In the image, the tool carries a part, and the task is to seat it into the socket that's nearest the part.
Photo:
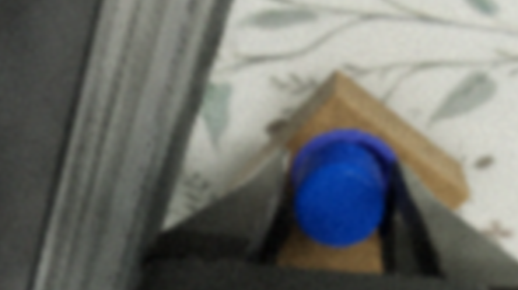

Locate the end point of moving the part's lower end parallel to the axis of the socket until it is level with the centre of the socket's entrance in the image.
[339, 176]

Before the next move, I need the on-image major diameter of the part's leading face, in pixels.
86 px

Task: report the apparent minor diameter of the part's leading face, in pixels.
77 px

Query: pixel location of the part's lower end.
[339, 180]

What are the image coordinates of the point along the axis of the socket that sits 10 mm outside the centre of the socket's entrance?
[345, 195]

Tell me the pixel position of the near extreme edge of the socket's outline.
[347, 138]

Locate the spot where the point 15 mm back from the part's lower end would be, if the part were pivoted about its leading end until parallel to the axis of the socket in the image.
[337, 209]

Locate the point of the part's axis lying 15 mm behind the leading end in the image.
[338, 205]

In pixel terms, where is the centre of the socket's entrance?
[346, 177]

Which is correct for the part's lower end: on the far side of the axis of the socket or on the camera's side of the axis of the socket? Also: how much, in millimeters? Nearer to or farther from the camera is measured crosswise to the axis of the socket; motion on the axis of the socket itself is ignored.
camera's side, 0.5 mm

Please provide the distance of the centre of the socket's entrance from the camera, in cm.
20.5 cm

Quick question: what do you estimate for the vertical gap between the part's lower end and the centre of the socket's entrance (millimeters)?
2.7 mm

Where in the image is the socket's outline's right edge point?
[390, 178]

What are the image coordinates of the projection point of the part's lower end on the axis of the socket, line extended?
[346, 182]

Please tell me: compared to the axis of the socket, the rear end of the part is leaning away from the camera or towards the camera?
towards

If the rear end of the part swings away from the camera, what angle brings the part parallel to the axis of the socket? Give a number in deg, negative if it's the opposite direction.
6

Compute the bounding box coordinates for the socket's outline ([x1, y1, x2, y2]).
[301, 139, 390, 214]
